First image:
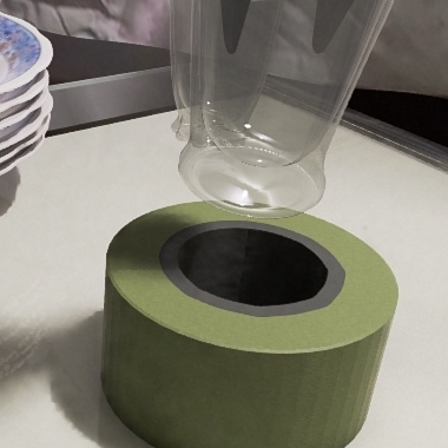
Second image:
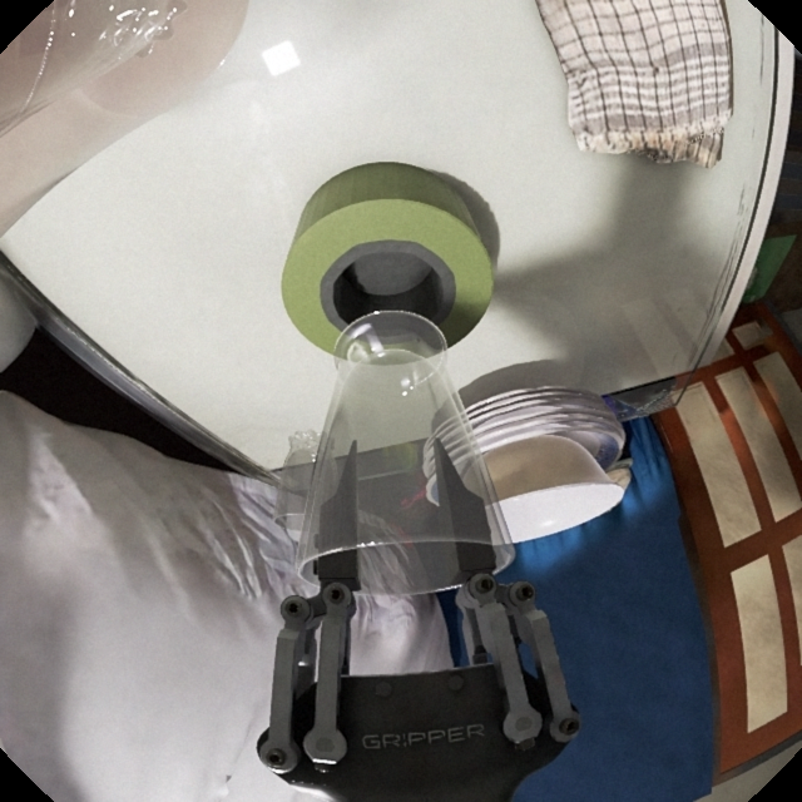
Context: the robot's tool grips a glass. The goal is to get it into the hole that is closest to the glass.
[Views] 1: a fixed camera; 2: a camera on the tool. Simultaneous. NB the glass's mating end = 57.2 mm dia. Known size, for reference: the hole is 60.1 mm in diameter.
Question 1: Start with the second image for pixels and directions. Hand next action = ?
Tilt the glass's back end 6° further from the camera, pivoting on its leading end. Shift the glass 11.5 mm nearer to the camera. Then guide it straight in.
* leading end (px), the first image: [250, 180]
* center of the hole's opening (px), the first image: [252, 264]
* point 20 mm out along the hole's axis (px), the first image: [259, 219]
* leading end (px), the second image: [390, 354]
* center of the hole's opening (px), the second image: [388, 297]
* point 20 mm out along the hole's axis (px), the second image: [389, 322]
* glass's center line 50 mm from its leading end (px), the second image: [396, 435]
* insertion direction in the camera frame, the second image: [-0.06, -0.82, 0.56]
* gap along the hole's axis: 30.9 mm
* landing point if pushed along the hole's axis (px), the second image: [388, 313]
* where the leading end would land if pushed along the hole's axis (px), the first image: [240, 250]

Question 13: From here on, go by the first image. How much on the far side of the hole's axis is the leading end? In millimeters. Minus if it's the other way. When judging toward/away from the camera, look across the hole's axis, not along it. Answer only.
10.1
